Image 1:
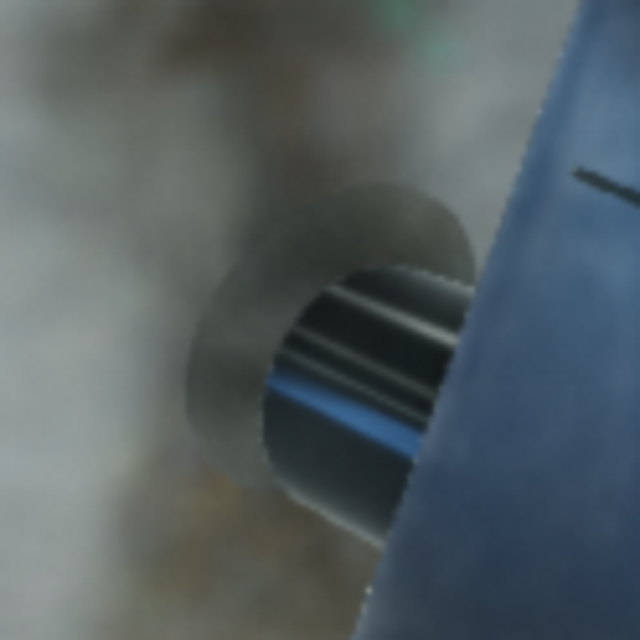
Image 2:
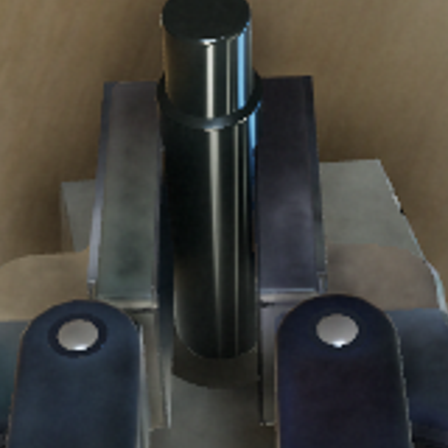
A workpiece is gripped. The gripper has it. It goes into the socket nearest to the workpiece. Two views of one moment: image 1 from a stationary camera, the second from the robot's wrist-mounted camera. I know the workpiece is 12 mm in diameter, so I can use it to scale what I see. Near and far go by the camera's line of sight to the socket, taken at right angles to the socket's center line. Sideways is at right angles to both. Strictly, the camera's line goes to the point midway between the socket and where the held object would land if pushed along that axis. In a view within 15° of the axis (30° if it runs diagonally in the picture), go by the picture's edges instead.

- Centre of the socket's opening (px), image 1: (333, 349)
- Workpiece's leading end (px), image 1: (357, 390)
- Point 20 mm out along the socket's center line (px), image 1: (564, 576)
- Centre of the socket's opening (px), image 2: (217, 344)
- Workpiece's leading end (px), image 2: (221, 323)
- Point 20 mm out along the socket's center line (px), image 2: (224, 226)
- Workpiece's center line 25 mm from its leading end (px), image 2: (215, 201)
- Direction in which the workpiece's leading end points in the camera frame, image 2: [0.04, 0.68, 0.73]
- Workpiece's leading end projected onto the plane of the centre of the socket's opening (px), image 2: (219, 342)
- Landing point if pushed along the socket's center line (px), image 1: (324, 357)

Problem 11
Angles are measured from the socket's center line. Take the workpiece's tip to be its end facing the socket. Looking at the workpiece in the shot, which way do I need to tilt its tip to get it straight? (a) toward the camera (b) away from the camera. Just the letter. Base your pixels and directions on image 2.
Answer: a

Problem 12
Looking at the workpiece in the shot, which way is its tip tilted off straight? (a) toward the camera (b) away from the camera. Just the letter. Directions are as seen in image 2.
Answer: b

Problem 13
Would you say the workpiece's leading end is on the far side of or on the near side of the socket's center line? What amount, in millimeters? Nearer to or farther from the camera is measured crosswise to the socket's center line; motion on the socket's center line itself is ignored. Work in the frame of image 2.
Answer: 0.4 mm to the far side

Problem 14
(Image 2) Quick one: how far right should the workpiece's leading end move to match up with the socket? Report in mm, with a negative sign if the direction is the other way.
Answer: -0.3

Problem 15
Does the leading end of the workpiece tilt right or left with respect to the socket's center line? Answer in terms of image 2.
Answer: Right

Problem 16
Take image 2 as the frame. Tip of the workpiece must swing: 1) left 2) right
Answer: 1

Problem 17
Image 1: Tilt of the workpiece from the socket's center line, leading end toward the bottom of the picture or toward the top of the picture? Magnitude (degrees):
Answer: 13° down
